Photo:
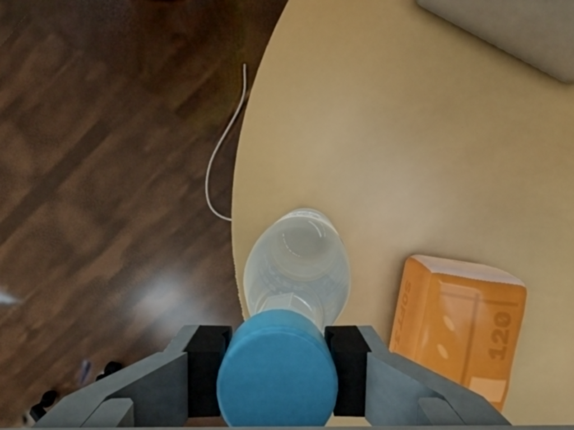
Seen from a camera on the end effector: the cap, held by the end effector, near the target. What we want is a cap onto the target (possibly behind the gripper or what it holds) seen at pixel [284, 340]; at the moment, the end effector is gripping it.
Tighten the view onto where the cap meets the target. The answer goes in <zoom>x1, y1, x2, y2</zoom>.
<zoom>220, 280, 370, 430</zoom>
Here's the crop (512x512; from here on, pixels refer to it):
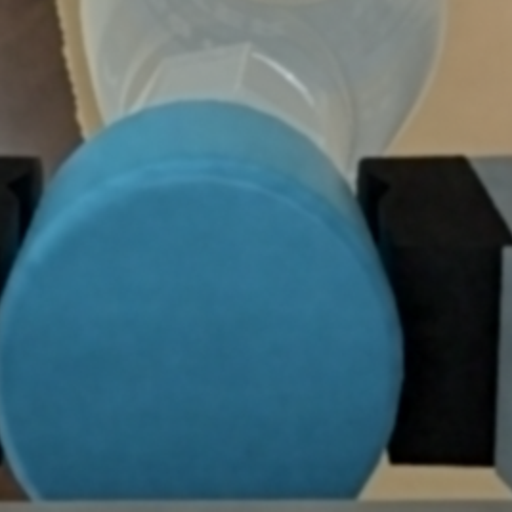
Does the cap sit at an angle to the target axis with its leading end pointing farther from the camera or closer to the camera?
farther
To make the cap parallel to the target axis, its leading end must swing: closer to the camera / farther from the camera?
closer
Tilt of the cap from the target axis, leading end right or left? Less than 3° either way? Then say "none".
left
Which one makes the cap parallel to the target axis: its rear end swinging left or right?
left
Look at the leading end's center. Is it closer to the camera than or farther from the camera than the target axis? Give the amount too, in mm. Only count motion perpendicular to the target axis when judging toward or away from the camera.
0.5 mm farther
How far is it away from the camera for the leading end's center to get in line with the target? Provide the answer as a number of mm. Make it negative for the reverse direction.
-0.5
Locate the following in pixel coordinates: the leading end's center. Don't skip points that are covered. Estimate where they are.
(198, 266)
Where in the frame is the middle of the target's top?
(219, 205)
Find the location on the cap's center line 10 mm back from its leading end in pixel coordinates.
(197, 333)
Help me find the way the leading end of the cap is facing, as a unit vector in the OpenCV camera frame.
[-0.03, 0.02, 1.00]
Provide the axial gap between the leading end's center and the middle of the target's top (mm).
9.3
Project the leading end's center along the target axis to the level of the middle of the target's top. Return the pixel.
(211, 208)
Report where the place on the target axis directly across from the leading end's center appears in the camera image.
(207, 263)
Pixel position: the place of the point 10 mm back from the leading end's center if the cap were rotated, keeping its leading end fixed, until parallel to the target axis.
(180, 345)
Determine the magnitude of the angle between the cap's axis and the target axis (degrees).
10
